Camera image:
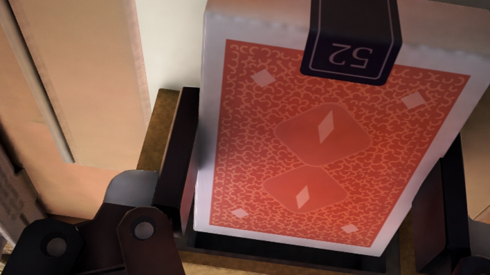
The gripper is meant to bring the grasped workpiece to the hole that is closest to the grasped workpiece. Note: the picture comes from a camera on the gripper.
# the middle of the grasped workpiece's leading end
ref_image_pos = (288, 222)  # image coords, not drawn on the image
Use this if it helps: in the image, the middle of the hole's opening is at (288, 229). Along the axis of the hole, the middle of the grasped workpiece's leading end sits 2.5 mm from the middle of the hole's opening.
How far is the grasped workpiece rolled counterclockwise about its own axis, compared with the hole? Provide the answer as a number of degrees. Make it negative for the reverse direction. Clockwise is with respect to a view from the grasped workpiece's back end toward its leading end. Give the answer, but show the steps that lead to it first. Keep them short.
Across its leading end, its midline runs from (197, 208) to (379, 235)
Matched to the hole, that would run from (197, 208) to (379, 235)
So it's rolled about 0°
So: 0

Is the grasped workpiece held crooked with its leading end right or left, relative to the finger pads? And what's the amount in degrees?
0 deg

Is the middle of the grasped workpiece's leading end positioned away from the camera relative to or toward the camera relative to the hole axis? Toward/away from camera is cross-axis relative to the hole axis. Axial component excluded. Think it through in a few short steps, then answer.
Leading end at (288, 222), hole at (288, 229)
Gap along the axis ≈ 2.5 mm
Pushed straight in, it lands at (287, 224)
Its miss has a component of 4.1 px away from the camera
Scale that way ≈ 2.56 px/mm
Offset = 4.1 / 2.56 = 1.6 mm
So: Away

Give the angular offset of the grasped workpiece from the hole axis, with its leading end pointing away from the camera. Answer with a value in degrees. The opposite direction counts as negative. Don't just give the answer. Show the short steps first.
If it were straight, the grasped workpiece would be seen about 25° from end-on
It's seen about 32° from end-on
Its back end leans 32 - 25 = 7° away from the camera, so its leading end points toward the camera
So: -7

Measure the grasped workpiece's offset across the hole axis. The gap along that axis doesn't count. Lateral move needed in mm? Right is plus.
1.0 mm

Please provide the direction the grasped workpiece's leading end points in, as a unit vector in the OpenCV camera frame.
[-0.11, 0.66, 0.74]

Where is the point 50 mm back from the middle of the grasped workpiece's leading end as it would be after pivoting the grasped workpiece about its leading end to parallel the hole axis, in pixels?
(312, 150)
